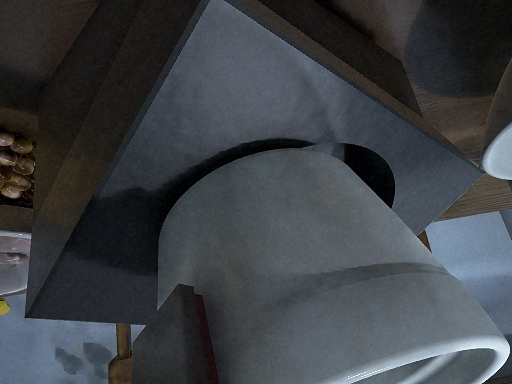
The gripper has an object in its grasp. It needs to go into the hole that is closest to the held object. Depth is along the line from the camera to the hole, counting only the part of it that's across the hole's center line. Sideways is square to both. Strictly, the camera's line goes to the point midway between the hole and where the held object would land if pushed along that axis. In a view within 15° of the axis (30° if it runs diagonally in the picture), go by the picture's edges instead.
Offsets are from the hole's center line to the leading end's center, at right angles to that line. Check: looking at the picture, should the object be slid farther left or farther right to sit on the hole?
Farther right
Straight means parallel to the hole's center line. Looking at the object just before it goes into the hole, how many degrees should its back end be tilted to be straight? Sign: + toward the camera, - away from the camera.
+3°
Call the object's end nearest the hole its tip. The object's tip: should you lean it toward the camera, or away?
away
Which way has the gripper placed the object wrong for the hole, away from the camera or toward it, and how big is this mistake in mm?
Toward the camera, 18 mm.
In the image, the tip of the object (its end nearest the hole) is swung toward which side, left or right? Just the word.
right
